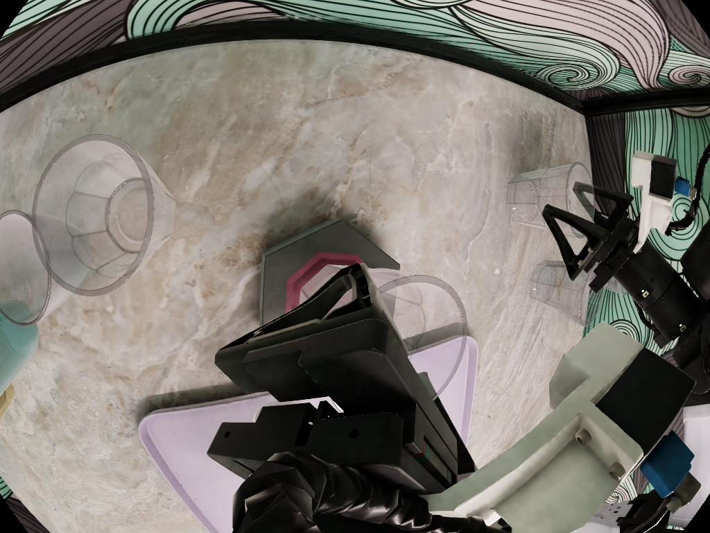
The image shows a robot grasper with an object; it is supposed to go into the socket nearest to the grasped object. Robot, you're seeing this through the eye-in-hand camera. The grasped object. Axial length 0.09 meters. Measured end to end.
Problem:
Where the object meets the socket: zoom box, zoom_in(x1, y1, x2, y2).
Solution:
zoom_in(230, 230, 410, 410)
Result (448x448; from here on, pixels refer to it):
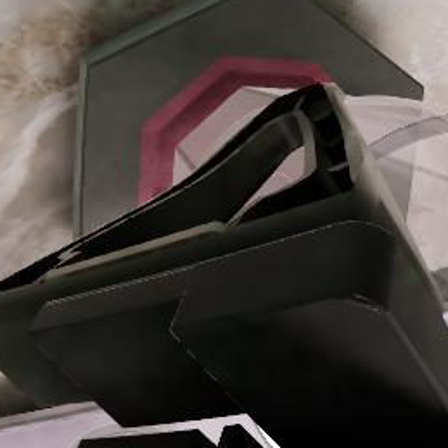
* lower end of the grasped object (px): x=270, y=188

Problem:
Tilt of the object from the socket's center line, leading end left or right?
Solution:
left

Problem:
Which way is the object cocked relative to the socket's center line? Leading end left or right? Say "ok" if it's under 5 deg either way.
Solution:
ok
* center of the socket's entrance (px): x=259, y=178
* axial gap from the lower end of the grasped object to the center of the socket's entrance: 5 mm
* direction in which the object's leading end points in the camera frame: [-0.42, -0.18, 0.89]

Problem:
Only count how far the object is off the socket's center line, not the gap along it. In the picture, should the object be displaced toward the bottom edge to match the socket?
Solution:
No

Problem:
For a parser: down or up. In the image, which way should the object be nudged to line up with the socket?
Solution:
up
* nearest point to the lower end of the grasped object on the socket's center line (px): x=263, y=182
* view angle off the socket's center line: 23 deg

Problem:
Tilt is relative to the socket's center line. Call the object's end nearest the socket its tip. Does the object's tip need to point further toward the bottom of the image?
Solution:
Yes
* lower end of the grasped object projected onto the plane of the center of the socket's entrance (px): x=265, y=183
